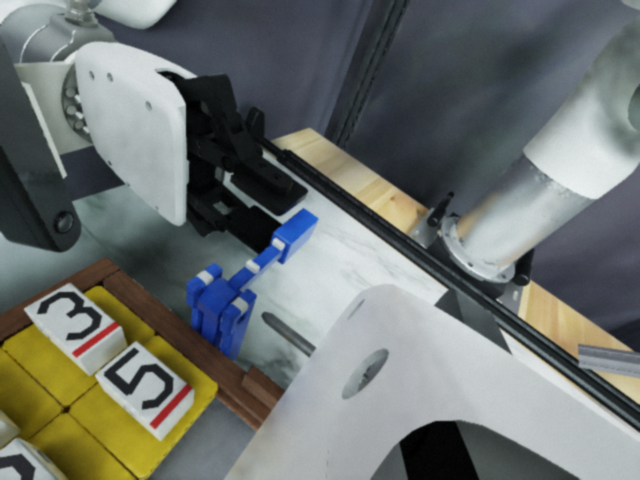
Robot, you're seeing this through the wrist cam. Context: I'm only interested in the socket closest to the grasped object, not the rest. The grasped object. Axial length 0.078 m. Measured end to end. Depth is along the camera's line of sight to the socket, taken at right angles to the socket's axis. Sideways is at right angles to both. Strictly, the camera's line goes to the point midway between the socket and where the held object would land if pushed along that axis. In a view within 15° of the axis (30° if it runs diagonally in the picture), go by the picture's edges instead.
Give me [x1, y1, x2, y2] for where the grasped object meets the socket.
[210, 250, 310, 350]
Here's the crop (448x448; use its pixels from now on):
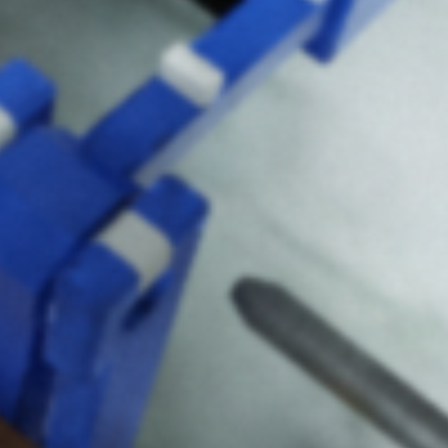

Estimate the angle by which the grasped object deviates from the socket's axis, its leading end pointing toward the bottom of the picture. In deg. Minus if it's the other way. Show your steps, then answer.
Leading end at [236, 284]
20 mm back along its center line: [371, 390]
If it were straight, that would be at [371, 390]
The difference has a component of 0.5 px toward the top of the picture
At about 9.14 px/mm, that's 0.5 / 9.14 = 0.1 mm
Its back end leans asin(0.1 / 20) = 0° that way
So: 0

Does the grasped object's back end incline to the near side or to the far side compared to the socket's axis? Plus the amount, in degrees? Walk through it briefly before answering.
If it were straight, the grasped object would be seen about 80° from end-on
It's seen about 80° from end-on
Its back end leans 80 - 80 = 0°
So: 0°
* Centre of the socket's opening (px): [146, 301]
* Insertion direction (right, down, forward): [-0.81, -0.57, 0.16]
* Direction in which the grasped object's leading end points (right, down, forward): [-0.81, -0.57, 0.16]

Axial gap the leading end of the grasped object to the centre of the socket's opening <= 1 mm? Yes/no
No
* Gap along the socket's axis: 6.3 mm
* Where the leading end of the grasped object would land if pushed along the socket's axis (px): [194, 251]
